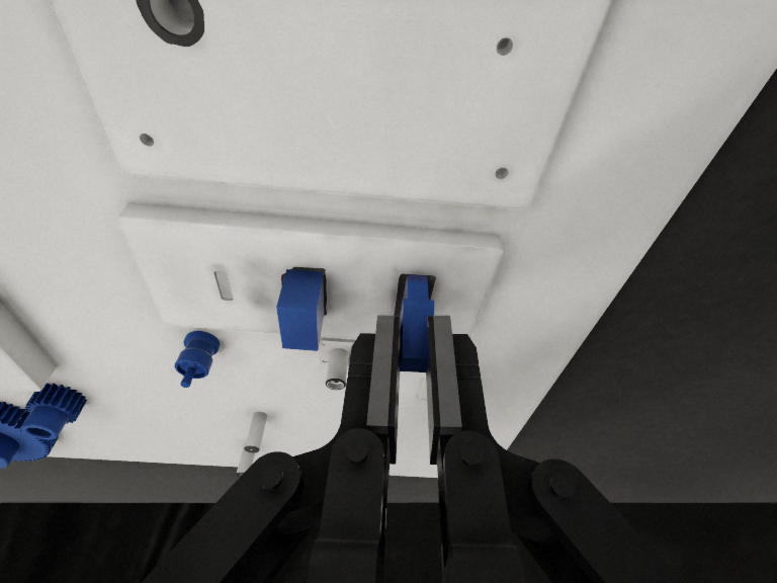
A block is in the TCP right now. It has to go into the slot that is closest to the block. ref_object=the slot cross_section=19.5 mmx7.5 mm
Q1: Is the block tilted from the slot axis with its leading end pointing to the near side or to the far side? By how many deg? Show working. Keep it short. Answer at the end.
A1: If it were straight, the block would be seen about 46° from end-on
It's seen about 56° from end-on
Its back end leans 56 - 46 = 10° to the far side, so its leading end points to the near side
Answer: near side, 10 deg
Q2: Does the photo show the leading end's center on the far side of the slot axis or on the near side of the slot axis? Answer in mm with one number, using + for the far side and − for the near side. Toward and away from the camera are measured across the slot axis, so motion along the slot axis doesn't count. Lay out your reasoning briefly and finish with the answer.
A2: Leading end at (413, 291), slot at (413, 299)
Gap along the axis ≈ 1.7 mm
Pushed straight in, it lands at (413, 288)
Its miss has a component of 11.7 px to the near side
Scale that way ≈ 2.01 px/mm
Offset = 11.7 / 2.01 = 5.8 mm
Answer: -5.8
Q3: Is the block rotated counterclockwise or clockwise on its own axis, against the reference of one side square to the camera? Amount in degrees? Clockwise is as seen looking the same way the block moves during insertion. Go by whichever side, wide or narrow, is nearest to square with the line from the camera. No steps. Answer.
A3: clockwise, 8 deg
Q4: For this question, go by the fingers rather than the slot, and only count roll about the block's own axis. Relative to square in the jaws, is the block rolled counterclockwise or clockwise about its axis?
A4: clockwise
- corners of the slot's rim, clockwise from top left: (405, 279), (428, 280), (419, 318), (399, 317)
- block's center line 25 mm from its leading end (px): (414, 360)
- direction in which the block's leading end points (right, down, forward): [0.02, -0.83, 0.56]
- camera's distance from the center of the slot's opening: 14.6 cm
